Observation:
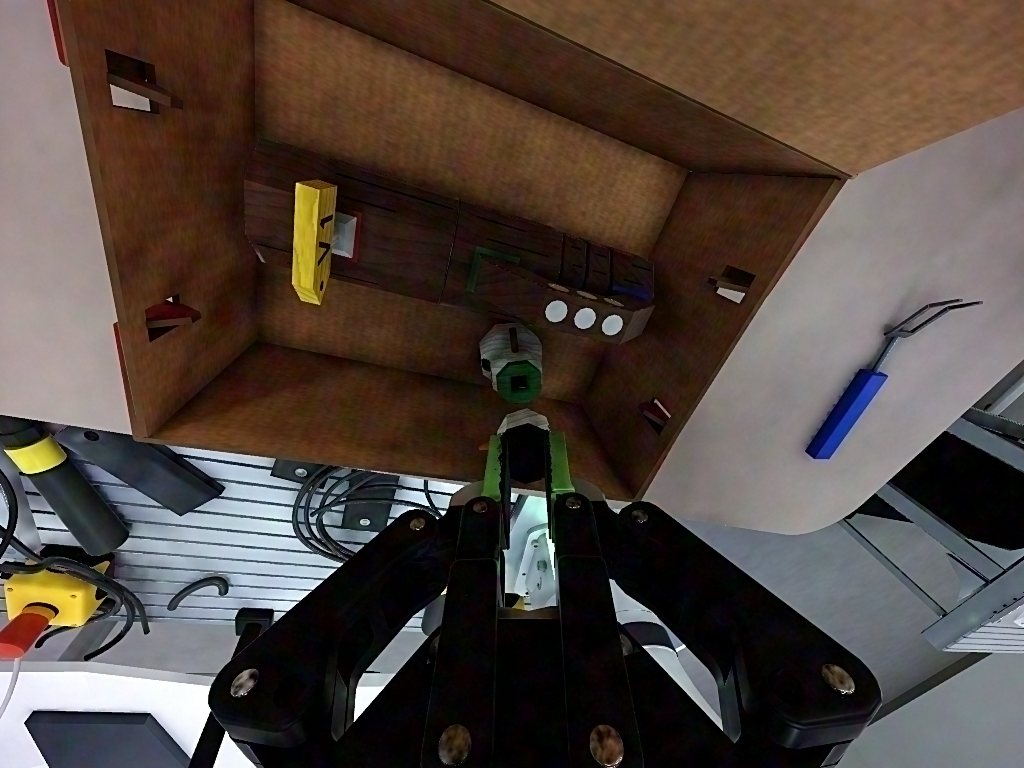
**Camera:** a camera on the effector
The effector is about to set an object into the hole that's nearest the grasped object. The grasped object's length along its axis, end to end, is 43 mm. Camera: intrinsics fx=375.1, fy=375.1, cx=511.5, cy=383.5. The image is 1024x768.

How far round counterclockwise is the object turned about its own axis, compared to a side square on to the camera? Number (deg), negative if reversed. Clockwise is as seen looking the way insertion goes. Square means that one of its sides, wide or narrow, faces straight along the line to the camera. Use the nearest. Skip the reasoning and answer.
15

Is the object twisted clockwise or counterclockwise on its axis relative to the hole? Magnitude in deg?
Counterclockwise, 16°

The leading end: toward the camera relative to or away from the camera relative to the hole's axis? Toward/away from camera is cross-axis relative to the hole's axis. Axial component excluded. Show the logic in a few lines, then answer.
Leading end at (523, 413), hole at (519, 384)
Gap along the axis ≈ 20.9 mm
Pushed straight in, it lands at (517, 392)
Its miss has a component of 7.4 px away from the camera
Scale that way ≈ 1.5 px/mm
Offset = 7.4 / 1.5 = 4.9 mm
So: Away

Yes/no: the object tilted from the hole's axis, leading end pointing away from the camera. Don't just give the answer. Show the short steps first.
If it were straight, the object would be seen about 36° from end-on
It's seen about 31° from end-on
Its rear end leans 36 - 31 = 5° toward the camera, so its leading end points away from the camera
So: Yes

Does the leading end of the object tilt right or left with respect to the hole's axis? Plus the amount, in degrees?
Right, 6°

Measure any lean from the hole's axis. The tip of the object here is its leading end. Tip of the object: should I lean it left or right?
Left.

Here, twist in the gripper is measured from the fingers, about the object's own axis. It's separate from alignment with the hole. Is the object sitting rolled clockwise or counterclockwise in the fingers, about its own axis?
Counterclockwise
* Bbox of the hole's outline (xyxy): [510, 375, 528, 393]
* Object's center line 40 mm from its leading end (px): (526, 462)
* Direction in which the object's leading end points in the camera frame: [-0.01, -0.44, 0.90]
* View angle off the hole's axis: 32°
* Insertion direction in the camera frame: [-0.14, -0.50, 0.85]
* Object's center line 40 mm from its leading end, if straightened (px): (539, 467)
